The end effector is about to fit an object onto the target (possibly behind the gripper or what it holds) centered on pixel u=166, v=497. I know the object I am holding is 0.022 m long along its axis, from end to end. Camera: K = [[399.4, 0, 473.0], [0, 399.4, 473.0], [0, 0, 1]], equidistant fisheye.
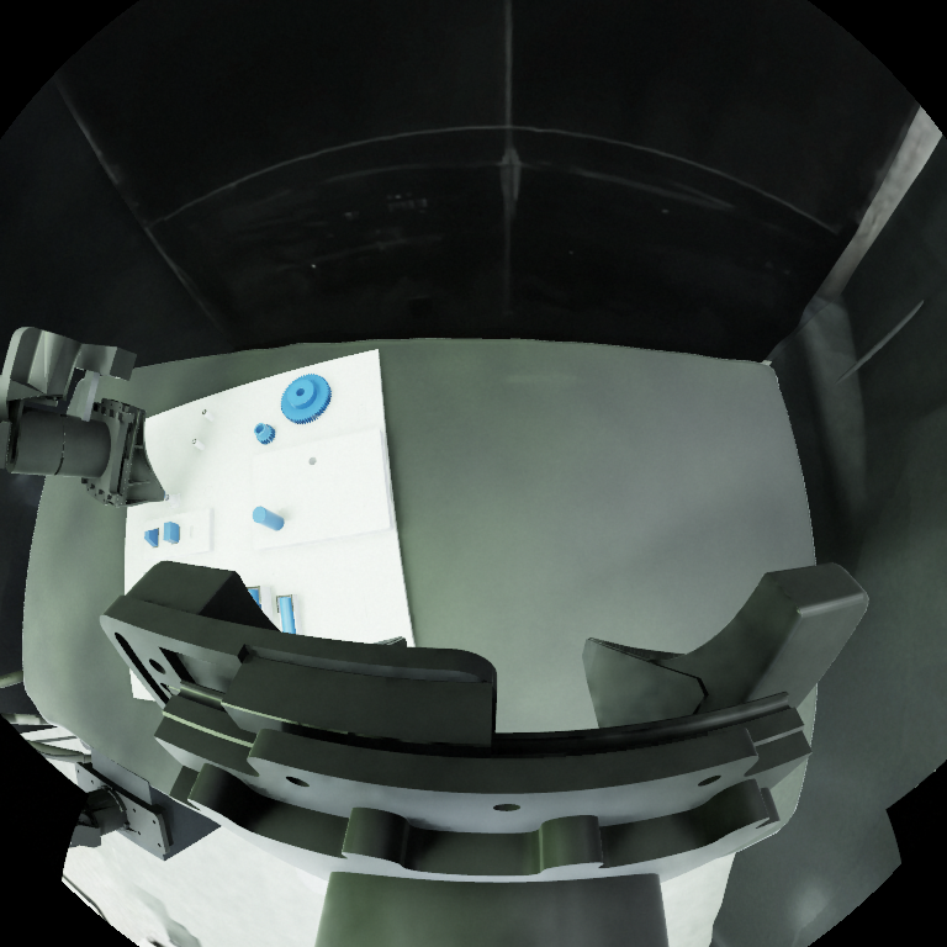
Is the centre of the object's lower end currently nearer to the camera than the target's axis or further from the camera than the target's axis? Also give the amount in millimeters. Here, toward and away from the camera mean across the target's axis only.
Hard to tell from this view: somewhere between 4.0 mm nearer and 7.0 mm further. A closer look or another angle would help.

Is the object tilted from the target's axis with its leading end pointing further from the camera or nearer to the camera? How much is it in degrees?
Can't tell exactly from this view: somewhere between 28 degrees nearer and 6 degrees further. I'd look again from closer, or from another side.

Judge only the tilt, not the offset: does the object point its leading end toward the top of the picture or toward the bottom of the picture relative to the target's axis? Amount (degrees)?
Can't tell exactly from this view: somewhere between 8 degrees up and 26 degrees down. I'd look again from closer, or from another side.

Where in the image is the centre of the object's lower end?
[162, 495]

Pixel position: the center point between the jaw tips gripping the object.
[160, 493]

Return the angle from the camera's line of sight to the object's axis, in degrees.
49 degrees

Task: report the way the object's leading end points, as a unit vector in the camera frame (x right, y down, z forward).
[0.05, 0.32, 0.95]

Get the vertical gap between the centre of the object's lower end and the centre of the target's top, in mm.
6.4 mm

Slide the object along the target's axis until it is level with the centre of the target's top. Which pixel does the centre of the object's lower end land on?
[165, 497]
